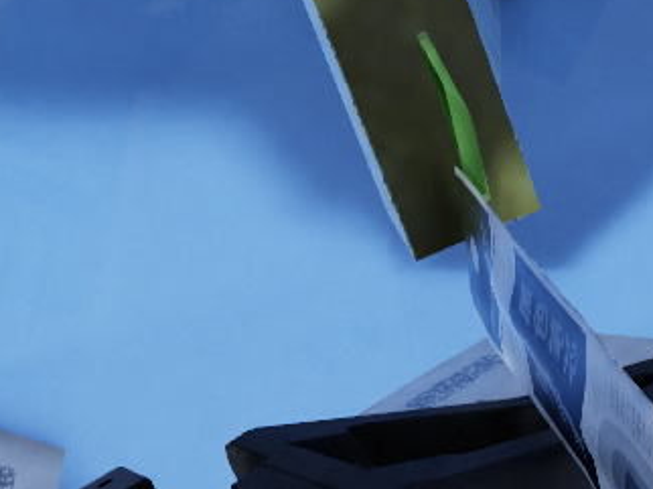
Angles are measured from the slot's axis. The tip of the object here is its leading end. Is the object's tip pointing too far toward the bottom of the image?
Yes
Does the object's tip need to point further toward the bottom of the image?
No
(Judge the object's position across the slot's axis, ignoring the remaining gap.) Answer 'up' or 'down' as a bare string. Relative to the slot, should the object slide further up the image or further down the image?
up
